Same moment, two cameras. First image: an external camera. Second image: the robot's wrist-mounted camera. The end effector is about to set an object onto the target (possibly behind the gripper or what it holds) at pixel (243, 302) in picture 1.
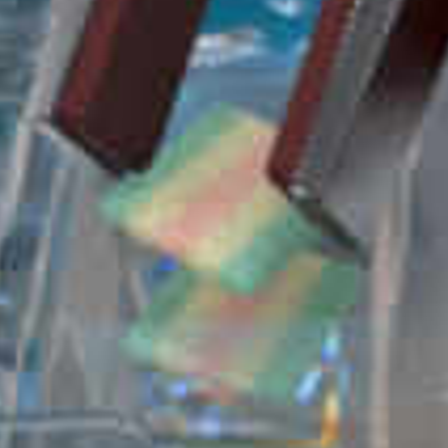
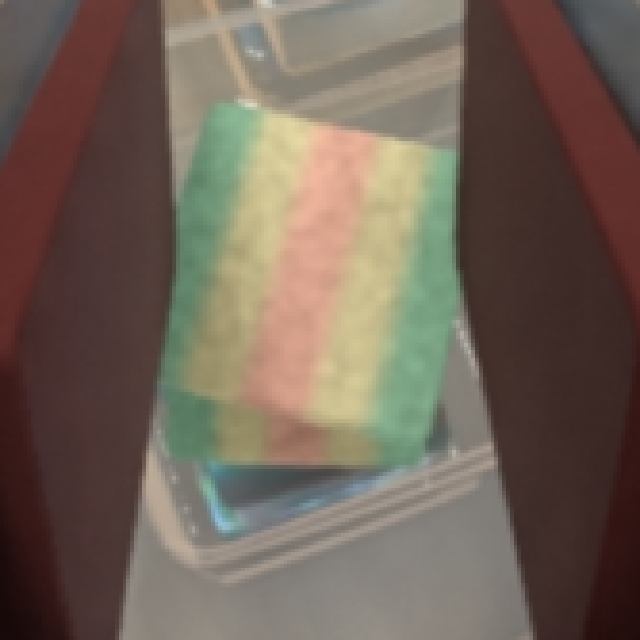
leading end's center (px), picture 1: [234, 205]
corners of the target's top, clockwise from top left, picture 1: [202, 220], [367, 263], [289, 393], [118, 342]
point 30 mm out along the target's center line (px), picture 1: [223, 95]
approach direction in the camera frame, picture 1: [0.13, 0.71, 0.69]
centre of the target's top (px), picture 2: [298, 332]
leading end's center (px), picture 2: [312, 273]
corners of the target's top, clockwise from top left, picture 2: [177, 207], [421, 216], [428, 462], [162, 456]
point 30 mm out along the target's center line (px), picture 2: [331, 178]
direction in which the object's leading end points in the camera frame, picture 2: [0.00, 0.55, 0.83]
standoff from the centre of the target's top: 14.5 mm
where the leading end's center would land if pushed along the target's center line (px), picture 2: [299, 335]
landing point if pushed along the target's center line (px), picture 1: [243, 301]

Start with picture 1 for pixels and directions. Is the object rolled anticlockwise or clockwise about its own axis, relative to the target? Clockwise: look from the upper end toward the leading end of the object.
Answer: clockwise

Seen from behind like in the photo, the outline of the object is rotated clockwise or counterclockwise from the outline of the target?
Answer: clockwise

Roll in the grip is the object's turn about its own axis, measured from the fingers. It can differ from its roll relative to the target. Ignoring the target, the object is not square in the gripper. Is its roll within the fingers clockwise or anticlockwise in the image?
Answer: Clockwise

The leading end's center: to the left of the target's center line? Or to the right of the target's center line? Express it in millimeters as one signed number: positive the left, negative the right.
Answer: 0.0
